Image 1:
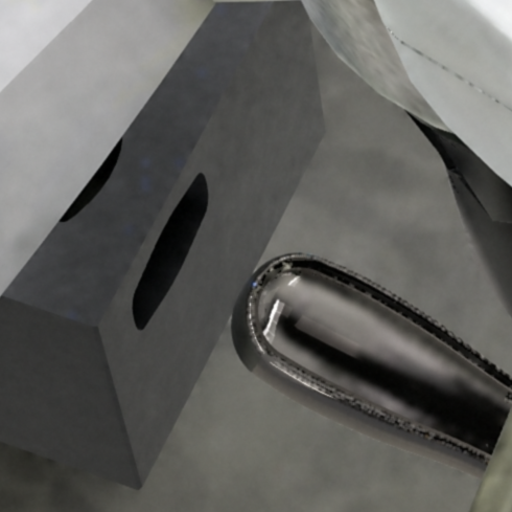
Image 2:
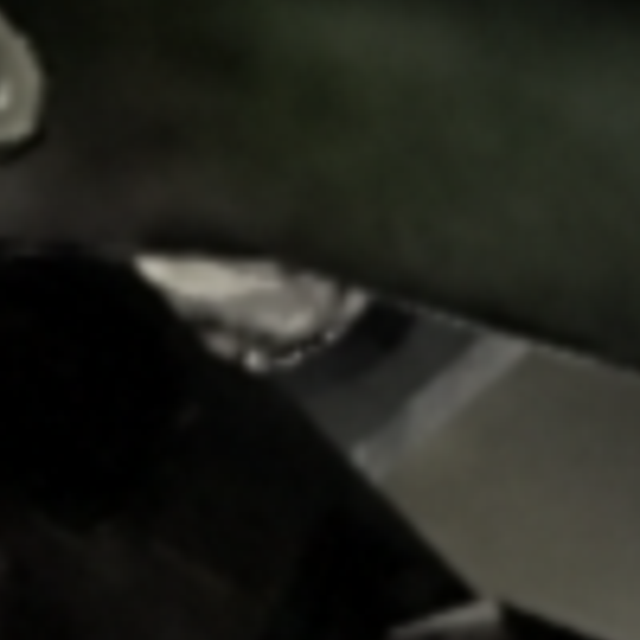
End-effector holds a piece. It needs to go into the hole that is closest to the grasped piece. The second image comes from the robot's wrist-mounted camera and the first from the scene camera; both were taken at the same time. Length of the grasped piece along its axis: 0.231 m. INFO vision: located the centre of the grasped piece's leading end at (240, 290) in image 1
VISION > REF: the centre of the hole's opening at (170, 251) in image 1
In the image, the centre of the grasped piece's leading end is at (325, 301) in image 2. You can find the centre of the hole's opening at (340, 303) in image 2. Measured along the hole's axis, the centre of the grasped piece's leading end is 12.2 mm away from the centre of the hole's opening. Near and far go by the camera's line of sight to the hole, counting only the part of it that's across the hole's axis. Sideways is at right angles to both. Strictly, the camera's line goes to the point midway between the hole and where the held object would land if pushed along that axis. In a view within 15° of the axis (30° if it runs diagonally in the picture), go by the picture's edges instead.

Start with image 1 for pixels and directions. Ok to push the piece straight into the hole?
No. Swing the piece's tail end 10° up in the image and 20° closer to the camera, pivoting on its leading end. Shift the piece 2.2 mm up in the image and 1.9 mm farther from the camera. Then slide it straight in.

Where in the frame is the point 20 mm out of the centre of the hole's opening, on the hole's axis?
(300, 294)

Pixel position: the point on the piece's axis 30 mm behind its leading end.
(429, 392)

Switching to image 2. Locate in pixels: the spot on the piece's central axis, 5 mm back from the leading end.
(295, 288)

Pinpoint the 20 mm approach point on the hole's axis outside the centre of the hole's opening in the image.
(273, 321)

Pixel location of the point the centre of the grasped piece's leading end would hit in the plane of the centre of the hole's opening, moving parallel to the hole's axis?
(363, 291)

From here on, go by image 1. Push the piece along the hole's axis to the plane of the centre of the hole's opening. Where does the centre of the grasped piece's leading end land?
(161, 264)

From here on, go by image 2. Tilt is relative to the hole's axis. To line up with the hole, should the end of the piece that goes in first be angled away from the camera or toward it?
away

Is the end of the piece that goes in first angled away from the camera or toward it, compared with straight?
toward
